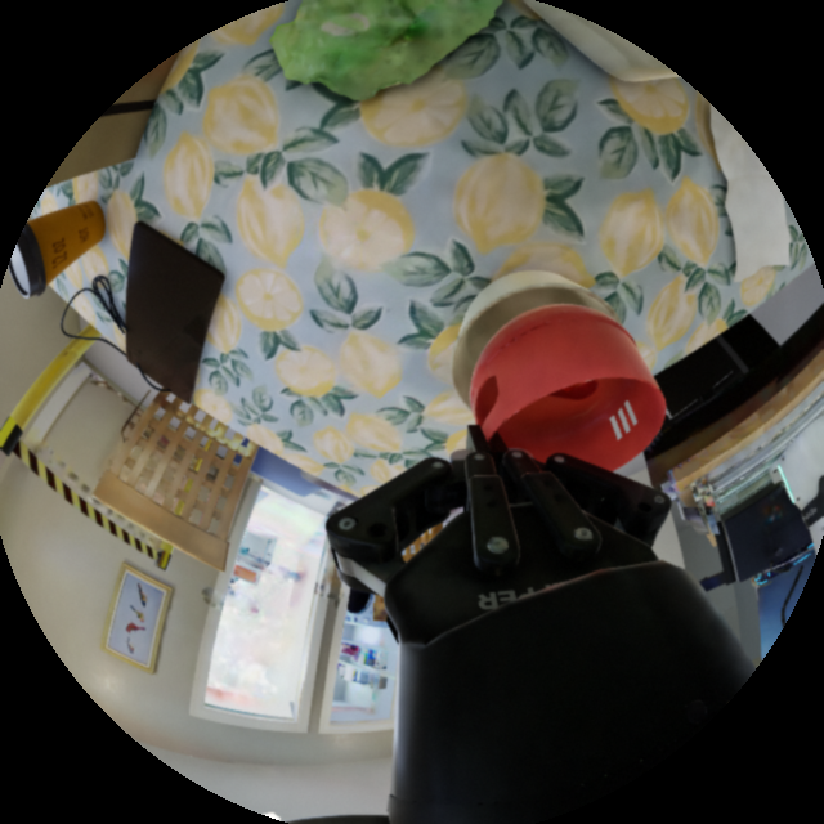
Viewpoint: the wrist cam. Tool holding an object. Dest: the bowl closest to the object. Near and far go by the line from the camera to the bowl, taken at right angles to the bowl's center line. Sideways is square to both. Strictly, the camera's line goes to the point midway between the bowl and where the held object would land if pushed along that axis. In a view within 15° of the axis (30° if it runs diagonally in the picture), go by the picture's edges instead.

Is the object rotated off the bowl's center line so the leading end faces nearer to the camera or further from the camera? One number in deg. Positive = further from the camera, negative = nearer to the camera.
-4.9
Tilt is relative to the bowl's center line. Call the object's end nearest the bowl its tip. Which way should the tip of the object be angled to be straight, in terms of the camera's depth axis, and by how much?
Away from the camera, 4.9°
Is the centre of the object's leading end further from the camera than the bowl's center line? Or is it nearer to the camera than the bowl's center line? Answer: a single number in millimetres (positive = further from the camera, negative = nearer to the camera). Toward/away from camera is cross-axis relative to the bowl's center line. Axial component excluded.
-12.4
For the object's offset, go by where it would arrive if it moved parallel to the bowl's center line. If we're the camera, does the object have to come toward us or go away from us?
away from us
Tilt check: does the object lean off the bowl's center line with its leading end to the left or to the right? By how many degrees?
0.5 deg left
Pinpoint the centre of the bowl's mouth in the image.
(543, 370)
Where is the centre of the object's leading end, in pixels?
(549, 366)
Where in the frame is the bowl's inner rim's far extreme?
(561, 422)
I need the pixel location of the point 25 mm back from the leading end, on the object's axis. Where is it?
(559, 392)
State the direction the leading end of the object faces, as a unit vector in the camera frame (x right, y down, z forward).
[0.04, -0.78, 0.62]
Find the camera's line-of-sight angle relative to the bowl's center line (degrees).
42.4
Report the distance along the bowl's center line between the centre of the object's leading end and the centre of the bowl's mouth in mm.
12.2 mm
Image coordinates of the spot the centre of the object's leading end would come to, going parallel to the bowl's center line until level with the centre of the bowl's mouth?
(545, 356)
